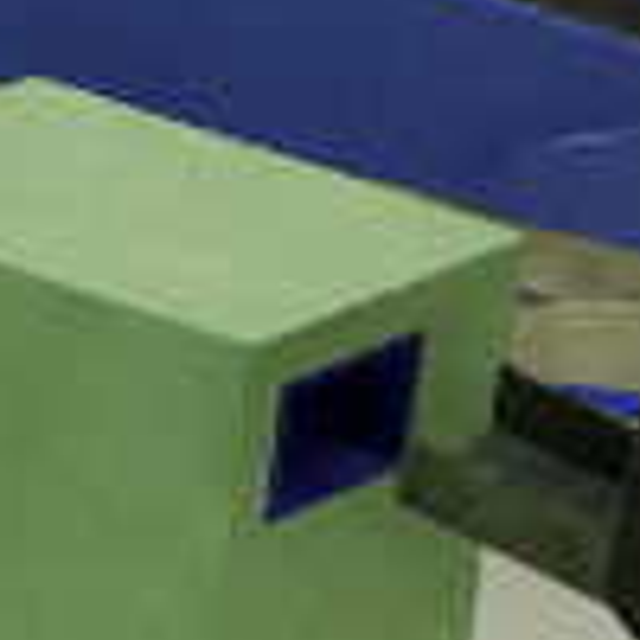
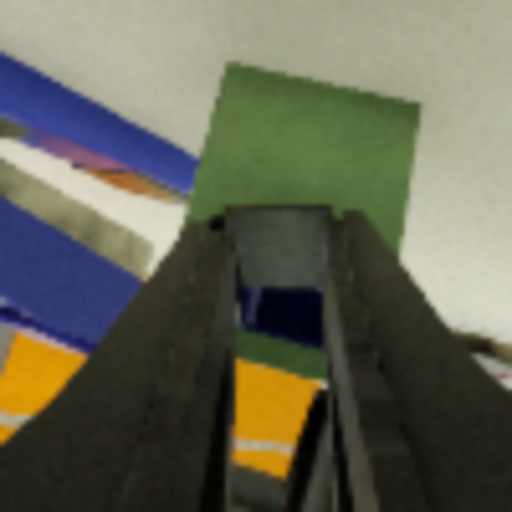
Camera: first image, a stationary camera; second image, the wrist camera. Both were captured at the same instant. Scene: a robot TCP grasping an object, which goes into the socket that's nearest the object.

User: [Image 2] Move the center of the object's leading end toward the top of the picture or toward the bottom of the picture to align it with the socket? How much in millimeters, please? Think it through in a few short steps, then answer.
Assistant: Leading end at [282, 304], socket at [301, 305]
Gap along the axis ≈ 6.7 mm
Pushed straight in, it lands at [283, 307]
Its miss has a component of 2.4 px toward the bottom of the picture
Scale that way ≈ 7.4 px/mm
Offset = 2.4 / 7.4 = 0.3 mm
Final answer: up, 0.3 mm

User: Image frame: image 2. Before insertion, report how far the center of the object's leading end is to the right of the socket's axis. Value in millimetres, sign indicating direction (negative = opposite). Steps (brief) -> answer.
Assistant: Leading end at [282, 304], socket at [301, 305]
Gap along the axis ≈ 6.7 mm
Pushed straight in, it lands at [283, 307]
Its miss has a component of 18.4 px left
Scale that way ≈ 6.58 px/mm
Offset = 18.4 / 6.58 = 2.8 mm
Final answer: -2.8

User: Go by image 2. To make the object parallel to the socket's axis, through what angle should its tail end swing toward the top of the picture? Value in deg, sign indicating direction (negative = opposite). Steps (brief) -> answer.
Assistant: Leading end at [282, 304]
30 mm back along its center line: [277, 240]
If it were straight, that would be at [278, 286]
The difference has a component of 45.9 px toward the top of the picture
At about 9.73 px/mm, that's 45.9 / 9.73 = 4.7 mm
Its tail end leans asin(4.7 / 30) = 9° that way, so its leading end points toward the bottom of the picture
Final answer: -9

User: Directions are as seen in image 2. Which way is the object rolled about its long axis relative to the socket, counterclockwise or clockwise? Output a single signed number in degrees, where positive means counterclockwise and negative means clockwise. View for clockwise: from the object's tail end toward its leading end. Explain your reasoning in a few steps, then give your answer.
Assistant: Across its leading end, its midline runs from [240, 304] to [324, 304]
Matched to the socket, that would run from [241, 294] to [323, 315]
So it's rolled about 13° counterclockwise
Final answer: 13
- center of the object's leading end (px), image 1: [449, 431]
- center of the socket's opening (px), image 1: [344, 426]
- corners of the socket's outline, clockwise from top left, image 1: [290, 391], [413, 341], [398, 460], [275, 512]
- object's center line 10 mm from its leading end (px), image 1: [573, 492]
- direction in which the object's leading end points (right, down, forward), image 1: [-0.82, -0.41, 0.40]
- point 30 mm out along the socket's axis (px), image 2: [303, 288]
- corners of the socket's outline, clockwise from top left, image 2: [259, 262], [356, 286], [345, 350], [245, 324]
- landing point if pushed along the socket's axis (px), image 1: [367, 404]

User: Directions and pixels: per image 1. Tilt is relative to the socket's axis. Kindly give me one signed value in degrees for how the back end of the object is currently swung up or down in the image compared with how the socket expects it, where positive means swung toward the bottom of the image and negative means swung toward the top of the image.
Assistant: +7°

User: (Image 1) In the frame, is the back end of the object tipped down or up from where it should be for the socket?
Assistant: down
